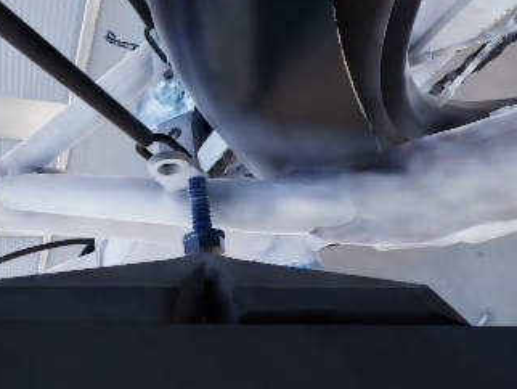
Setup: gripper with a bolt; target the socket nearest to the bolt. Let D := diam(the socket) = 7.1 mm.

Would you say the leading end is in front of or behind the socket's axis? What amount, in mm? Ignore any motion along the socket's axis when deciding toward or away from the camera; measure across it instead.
behind, 4.5 mm
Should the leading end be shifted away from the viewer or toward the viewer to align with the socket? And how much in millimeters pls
toward, 4.5 mm
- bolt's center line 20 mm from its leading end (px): (204, 246)
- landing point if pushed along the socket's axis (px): (196, 173)
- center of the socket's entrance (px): (169, 169)
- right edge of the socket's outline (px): (182, 167)
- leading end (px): (197, 180)
